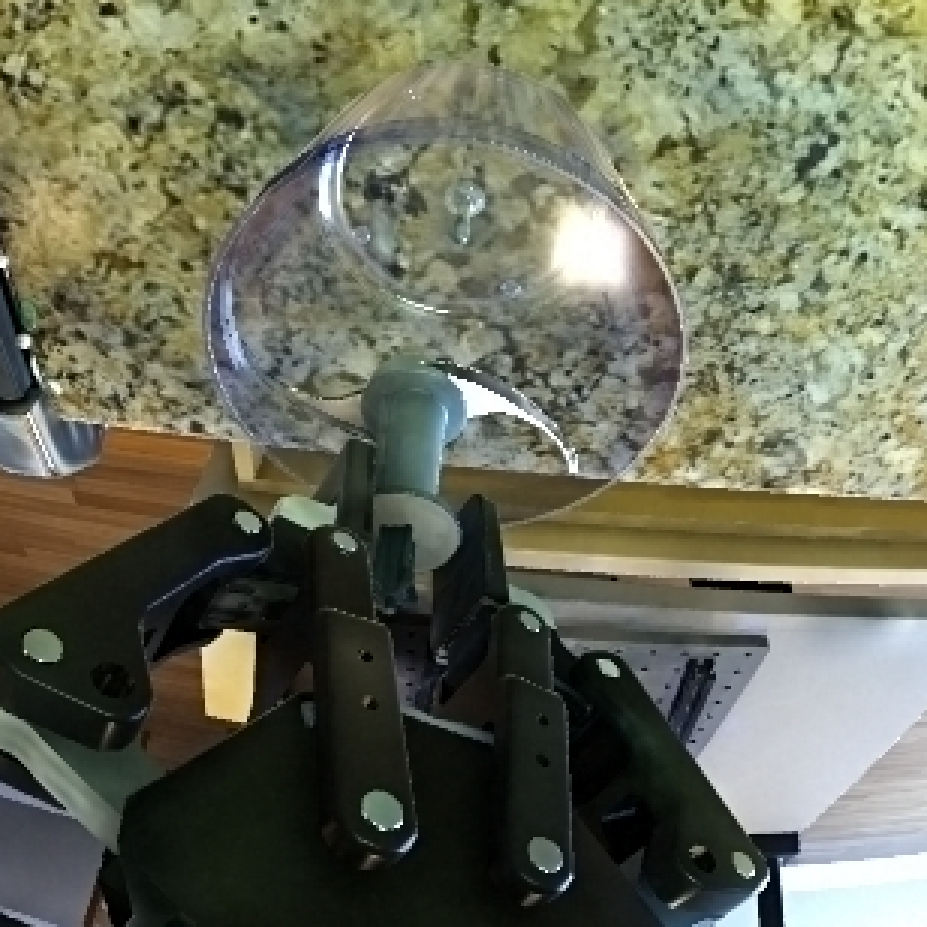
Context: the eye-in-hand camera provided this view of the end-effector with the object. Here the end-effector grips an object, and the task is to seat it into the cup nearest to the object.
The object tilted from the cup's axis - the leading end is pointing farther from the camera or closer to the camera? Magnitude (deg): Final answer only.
6 deg farther
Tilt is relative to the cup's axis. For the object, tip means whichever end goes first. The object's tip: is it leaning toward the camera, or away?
away
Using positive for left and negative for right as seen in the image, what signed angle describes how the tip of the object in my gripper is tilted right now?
3°
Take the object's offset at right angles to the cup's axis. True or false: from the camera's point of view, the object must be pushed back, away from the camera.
False
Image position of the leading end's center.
(415, 391)
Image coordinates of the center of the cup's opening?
(439, 365)
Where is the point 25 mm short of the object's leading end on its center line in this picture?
(410, 448)
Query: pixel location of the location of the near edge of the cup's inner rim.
(478, 146)
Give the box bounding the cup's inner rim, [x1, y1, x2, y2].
[210, 142, 679, 521]
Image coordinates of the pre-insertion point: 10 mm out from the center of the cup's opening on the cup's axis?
(436, 389)
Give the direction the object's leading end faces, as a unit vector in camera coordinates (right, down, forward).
[0.04, -0.54, 0.84]
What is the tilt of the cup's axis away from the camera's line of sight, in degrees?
39
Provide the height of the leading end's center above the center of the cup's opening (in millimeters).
1.8
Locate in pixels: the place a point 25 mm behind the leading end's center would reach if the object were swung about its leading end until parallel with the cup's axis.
(404, 454)
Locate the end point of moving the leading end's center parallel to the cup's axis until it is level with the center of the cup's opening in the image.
(416, 387)
